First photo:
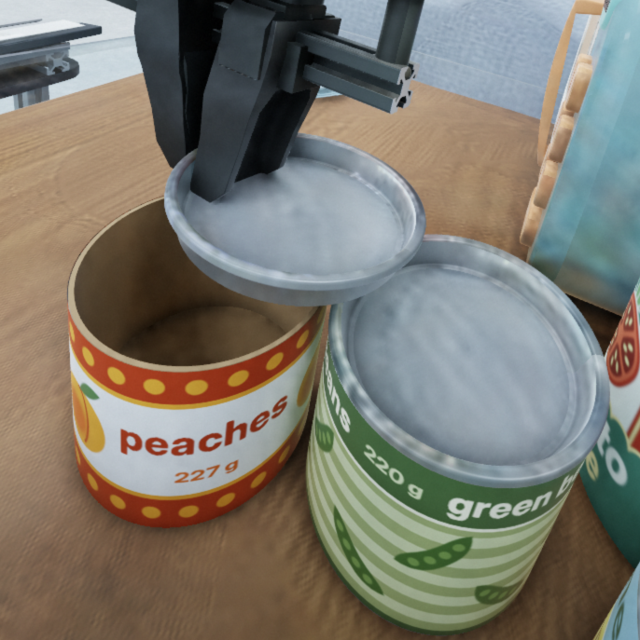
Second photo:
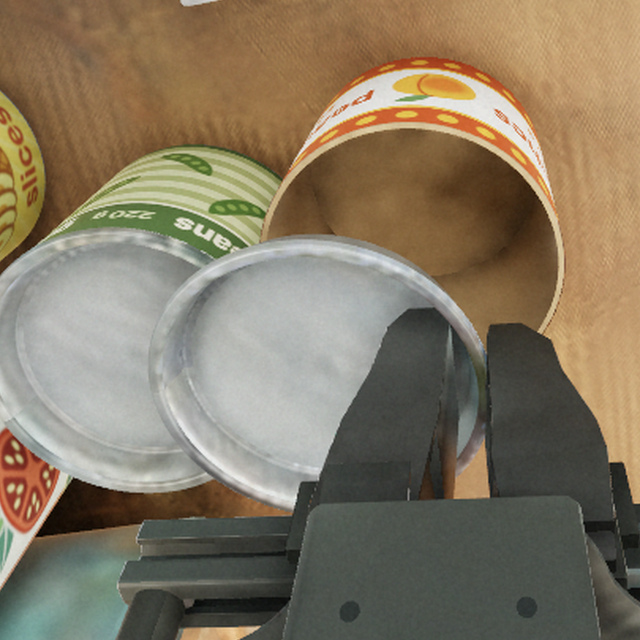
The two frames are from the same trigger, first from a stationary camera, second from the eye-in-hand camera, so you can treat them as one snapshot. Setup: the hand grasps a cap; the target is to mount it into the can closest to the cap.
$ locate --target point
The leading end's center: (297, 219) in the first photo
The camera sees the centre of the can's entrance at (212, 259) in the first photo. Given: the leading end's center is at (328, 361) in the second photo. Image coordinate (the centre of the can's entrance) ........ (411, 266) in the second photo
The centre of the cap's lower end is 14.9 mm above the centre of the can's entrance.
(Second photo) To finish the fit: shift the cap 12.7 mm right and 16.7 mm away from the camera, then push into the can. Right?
No. That move goes the wrong way. Tilt the cap's rear end 5° towards the camera, pivoting on its leading end. Shift the cap 12.7 mm right and 16.7 mm towards the camera. Then guide it straight in.
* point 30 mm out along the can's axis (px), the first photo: (219, 163)
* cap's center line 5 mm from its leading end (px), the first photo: (301, 203)
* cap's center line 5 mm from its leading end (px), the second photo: (323, 378)
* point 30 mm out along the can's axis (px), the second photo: (399, 350)
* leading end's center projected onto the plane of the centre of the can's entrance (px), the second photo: (339, 320)
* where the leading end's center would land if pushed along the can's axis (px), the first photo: (291, 262)

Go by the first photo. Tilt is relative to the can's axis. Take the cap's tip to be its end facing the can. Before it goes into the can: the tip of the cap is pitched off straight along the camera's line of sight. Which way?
Toward the lens

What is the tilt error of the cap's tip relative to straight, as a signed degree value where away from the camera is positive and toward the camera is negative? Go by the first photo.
-2°
